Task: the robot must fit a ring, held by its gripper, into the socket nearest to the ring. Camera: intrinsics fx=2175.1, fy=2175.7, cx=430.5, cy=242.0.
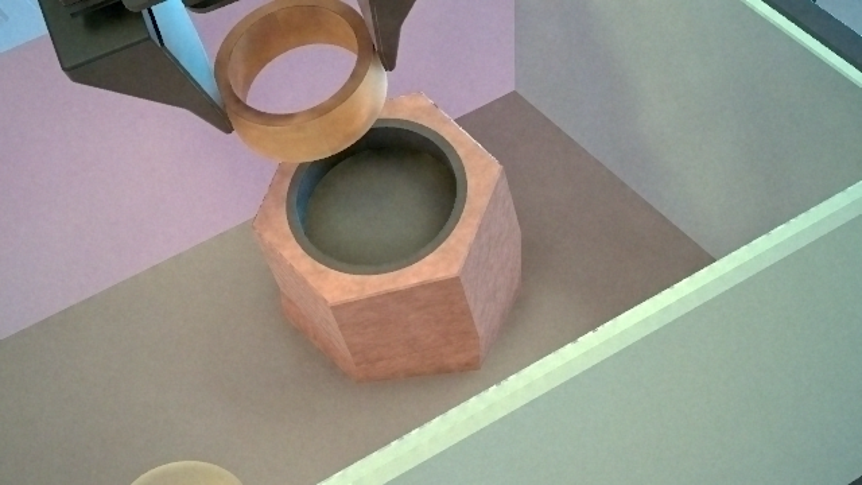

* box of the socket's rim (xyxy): [296, 126, 456, 265]
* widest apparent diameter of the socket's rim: 163 px
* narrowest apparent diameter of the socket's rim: 134 px
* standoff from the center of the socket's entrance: 27.0 mm
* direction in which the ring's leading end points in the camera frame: [0.21, 0.53, 0.82]
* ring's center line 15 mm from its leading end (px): (293, 60)
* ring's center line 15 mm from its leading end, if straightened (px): (295, 61)
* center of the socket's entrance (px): (376, 195)

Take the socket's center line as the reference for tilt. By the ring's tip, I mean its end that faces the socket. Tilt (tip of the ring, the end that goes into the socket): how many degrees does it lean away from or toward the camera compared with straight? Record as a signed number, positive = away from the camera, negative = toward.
-2°
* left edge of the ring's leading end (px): (233, 126)

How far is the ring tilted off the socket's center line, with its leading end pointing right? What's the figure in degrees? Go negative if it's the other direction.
1
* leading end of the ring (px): (308, 96)
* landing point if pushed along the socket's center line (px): (331, 154)

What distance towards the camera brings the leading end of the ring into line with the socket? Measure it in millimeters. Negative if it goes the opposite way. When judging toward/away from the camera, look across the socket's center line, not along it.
16.9

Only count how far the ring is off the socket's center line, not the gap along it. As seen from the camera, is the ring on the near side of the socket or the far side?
far
